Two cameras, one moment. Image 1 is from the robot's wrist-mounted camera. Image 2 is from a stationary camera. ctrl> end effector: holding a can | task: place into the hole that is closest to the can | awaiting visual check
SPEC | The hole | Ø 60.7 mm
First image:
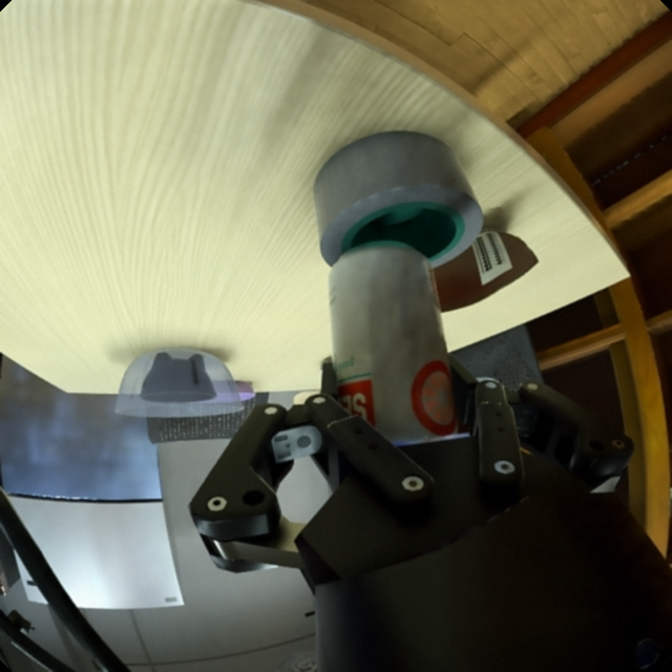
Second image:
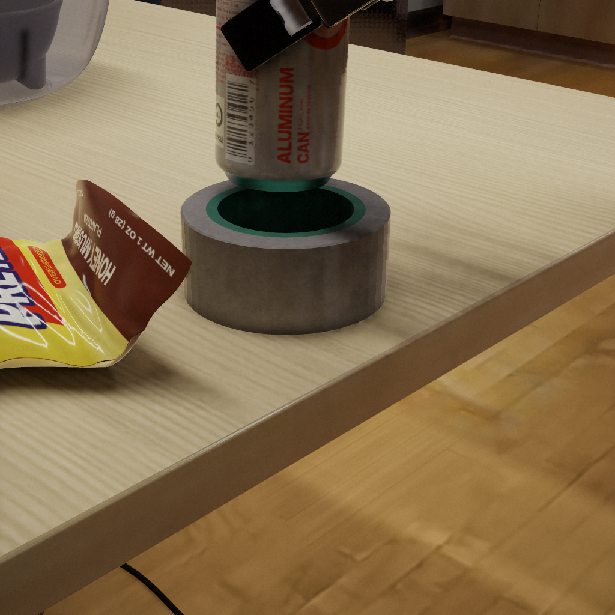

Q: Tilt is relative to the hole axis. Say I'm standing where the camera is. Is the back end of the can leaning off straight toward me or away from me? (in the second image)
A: Away

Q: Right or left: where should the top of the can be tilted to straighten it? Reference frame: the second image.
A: left

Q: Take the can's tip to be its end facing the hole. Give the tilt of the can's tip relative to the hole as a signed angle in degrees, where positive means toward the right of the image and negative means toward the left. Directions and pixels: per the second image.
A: -2°

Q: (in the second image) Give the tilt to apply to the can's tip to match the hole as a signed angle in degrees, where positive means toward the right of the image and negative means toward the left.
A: +2°

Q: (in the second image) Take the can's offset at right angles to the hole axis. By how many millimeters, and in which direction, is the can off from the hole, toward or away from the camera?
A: 17 mm away from the camera

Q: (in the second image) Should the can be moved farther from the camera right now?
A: No

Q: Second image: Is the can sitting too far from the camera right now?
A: Yes

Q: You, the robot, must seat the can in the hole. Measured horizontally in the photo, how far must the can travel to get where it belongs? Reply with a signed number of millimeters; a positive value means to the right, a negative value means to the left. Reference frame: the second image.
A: +4 mm

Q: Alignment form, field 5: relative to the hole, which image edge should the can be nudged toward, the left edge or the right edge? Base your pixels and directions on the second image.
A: Right edge
